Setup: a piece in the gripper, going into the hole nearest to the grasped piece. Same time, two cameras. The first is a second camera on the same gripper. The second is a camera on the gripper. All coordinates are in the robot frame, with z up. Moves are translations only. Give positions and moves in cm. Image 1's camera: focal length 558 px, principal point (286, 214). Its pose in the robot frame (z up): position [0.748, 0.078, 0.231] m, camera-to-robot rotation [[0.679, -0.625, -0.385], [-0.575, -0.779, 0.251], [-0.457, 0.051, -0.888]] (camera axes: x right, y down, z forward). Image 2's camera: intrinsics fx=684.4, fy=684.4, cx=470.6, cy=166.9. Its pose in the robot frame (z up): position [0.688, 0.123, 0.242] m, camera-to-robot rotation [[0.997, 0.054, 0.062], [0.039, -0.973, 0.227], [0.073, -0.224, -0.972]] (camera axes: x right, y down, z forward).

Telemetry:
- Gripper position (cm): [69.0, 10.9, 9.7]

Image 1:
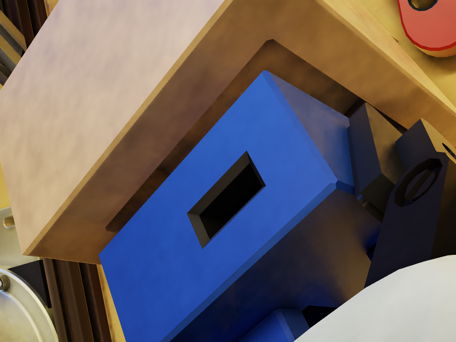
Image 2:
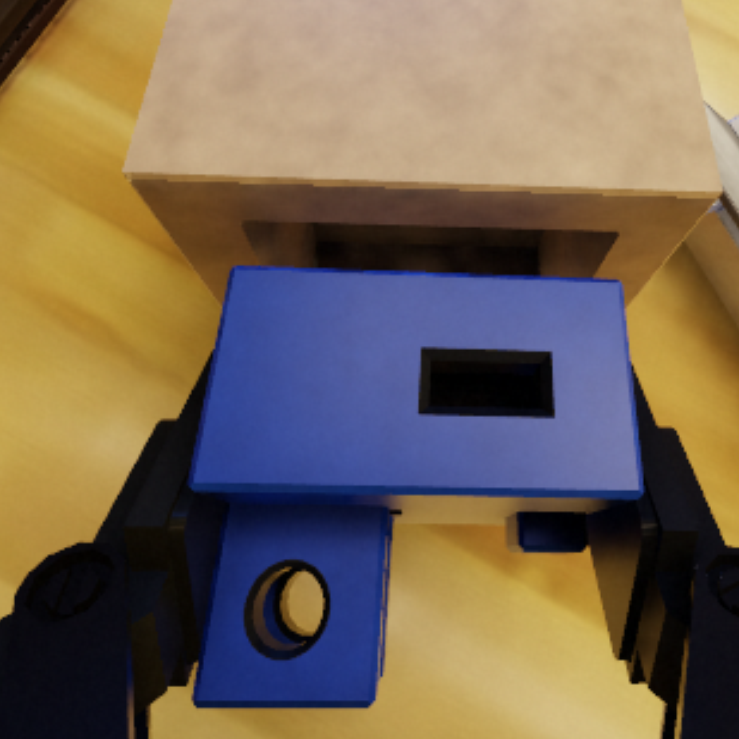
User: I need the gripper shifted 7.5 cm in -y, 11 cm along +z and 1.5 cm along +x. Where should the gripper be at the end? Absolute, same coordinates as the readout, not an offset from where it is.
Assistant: [70.5, 3.4, 20.7]
